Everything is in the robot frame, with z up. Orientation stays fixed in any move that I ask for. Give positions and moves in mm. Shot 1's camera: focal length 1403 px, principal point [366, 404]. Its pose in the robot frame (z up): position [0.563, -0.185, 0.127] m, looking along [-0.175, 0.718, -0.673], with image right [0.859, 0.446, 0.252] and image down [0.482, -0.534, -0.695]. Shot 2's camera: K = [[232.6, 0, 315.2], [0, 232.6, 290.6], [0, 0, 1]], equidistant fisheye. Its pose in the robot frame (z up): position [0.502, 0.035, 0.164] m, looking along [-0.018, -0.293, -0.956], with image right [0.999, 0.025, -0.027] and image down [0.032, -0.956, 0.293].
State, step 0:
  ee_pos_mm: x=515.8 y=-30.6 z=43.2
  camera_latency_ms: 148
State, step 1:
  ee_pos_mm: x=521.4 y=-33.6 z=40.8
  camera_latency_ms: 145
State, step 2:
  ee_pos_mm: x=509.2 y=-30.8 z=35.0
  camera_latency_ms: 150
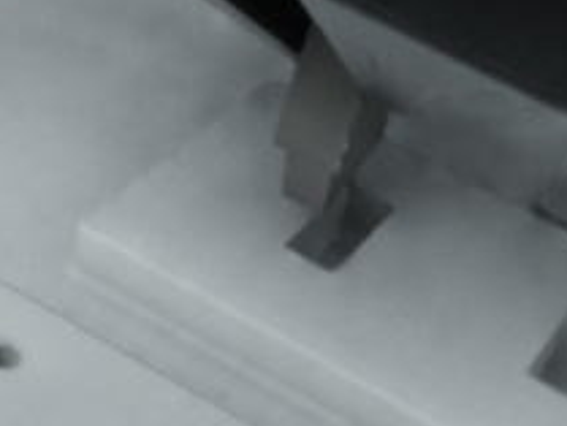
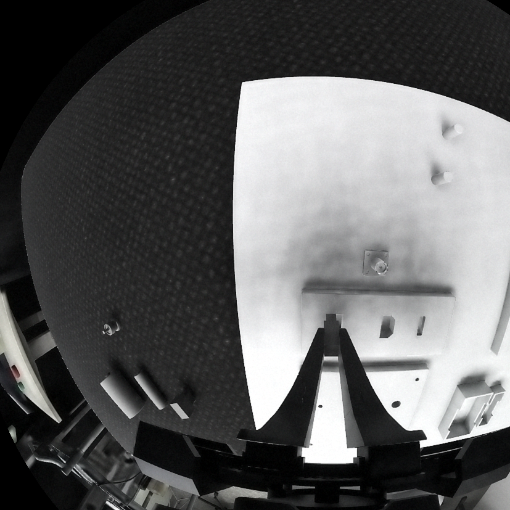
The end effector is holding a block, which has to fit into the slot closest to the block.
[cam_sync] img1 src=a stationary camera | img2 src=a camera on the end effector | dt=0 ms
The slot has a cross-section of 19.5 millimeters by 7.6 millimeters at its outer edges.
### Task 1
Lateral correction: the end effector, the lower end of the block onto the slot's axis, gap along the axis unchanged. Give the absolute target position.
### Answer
x=514.2 y=-34.7 z=35.0
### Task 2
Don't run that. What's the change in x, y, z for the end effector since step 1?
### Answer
x=-12.2 y=2.8 z=-5.8
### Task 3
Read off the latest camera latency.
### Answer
150 ms
